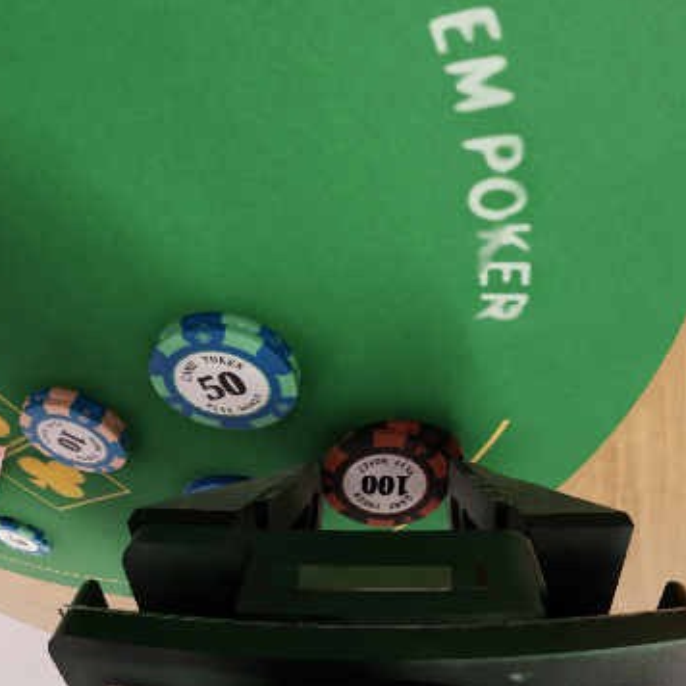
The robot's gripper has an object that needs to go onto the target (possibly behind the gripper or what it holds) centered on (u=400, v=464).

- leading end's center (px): (384, 478)
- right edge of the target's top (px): (463, 466)
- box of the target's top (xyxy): [337, 427, 463, 495]
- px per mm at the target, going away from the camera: 1.7
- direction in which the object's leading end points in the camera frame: [-0.03, -0.66, 0.75]
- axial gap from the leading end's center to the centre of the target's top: 5.2 mm
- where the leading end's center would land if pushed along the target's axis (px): (385, 463)
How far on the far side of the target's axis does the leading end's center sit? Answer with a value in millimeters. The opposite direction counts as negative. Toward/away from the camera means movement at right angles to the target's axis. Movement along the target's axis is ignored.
-0.2
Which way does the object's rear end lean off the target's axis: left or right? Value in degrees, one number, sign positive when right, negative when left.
1.3
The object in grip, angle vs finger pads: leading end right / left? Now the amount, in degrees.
Unclear from this view: probably between 29.0° left and 13.0° right. A closer look or another angle would help.
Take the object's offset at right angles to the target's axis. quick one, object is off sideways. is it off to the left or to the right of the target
to the left
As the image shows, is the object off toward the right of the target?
No
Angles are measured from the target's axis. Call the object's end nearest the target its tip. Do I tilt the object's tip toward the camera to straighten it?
Yes.
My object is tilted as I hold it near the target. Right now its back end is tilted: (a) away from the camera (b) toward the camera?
b
